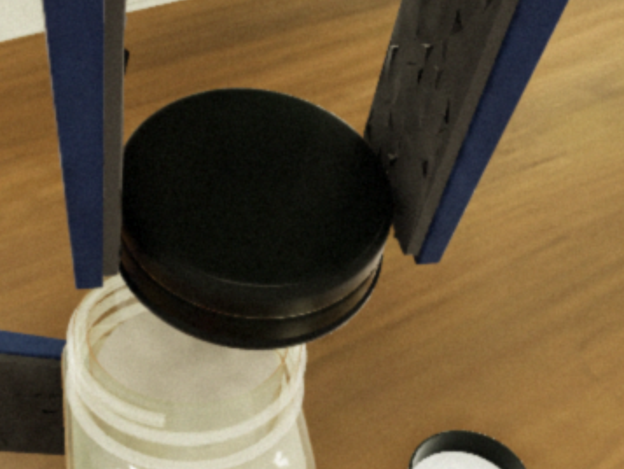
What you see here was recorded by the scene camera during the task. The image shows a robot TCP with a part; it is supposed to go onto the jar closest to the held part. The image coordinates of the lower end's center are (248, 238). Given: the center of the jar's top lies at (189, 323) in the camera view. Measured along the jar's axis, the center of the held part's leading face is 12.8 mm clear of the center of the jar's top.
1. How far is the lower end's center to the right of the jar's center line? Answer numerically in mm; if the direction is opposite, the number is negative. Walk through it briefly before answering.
Lower end at (248, 238), jar at (189, 323)
Gap along the axis ≈ 12.8 mm
Pushed straight on, it lands at (242, 299)
Its miss has a component of 51.4 px right
Scale that way ≈ 6.34 px/mm
Offset = 51.4 / 6.34 = 8.1 mm
So: 8.1
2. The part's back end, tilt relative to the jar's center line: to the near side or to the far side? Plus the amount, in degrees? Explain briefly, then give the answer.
Lower end at (248, 238)
10 mm back along its center line: (255, 194)
If it were straight, that would be at (253, 185)
The difference has a component of 7.5 px to the near side
At about 4.21 px/mm, that's 7.5 / 4.21 = 1.8 mm
Its back end leans asin(1.8 / 10) = 10° that way, so its lower end points to the far side
So: near side, 10°
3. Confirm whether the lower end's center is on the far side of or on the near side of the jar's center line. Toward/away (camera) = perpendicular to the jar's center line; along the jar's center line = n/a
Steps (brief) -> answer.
Lower end at (248, 238), jar at (189, 323)
Gap along the axis ≈ 12.8 mm
Pushed straight on, it lands at (242, 299)
Its miss has a component of 27.6 px to the far side
Scale that way ≈ 4.37 px/mm
Offset = 27.6 / 4.37 = 6.3 mm
So: far side
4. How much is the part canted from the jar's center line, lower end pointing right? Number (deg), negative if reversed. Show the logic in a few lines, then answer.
Lower end at (248, 238)
10 mm back along its center line: (255, 194)
If it were straight, that would be at (253, 185)
The difference has a component of 2.8 px right
At about 6.93 px/mm, that's 2.8 / 6.93 = 0.4 mm
Its back end leans asin(0.4 / 10) = 2° that way, so its lower end points left
So: -2
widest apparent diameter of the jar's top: 231 px
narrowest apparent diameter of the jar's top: 161 px
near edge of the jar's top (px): (180, 411)
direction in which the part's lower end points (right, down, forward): [-0.16, 0.55, 0.82]
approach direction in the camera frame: [-0.12, 0.69, 0.71]
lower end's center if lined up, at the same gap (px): (192, 261)
